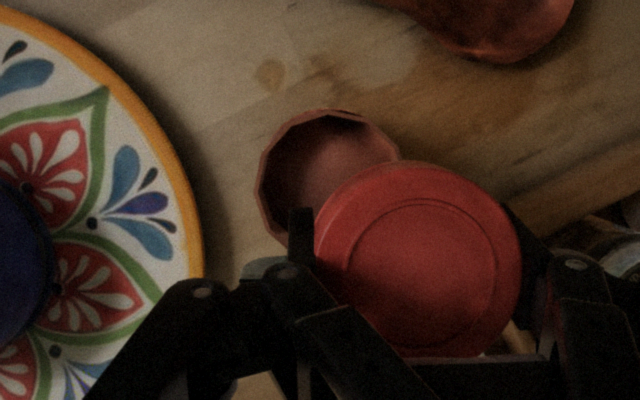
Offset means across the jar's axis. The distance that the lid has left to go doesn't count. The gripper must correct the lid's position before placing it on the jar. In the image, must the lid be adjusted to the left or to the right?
To the left
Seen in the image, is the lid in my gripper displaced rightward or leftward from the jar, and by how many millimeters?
Rightward, 20.3 mm
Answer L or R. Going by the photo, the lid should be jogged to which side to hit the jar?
L
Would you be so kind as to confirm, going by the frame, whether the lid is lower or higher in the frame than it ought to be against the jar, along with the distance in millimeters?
Lower, 17.6 mm
